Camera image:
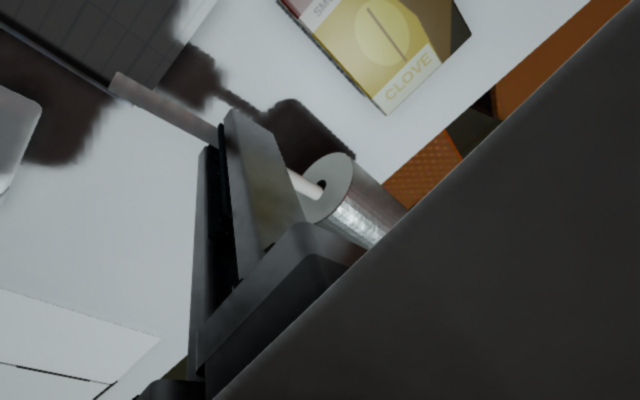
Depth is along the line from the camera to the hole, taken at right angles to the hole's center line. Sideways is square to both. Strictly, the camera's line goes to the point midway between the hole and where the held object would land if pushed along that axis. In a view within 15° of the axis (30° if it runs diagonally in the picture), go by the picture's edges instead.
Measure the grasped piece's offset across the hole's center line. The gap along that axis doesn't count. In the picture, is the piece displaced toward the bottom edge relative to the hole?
Yes
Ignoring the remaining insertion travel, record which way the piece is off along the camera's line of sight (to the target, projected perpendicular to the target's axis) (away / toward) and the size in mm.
Toward, 10 mm
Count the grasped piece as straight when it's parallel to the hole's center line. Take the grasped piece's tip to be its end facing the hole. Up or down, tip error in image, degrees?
Up 6°
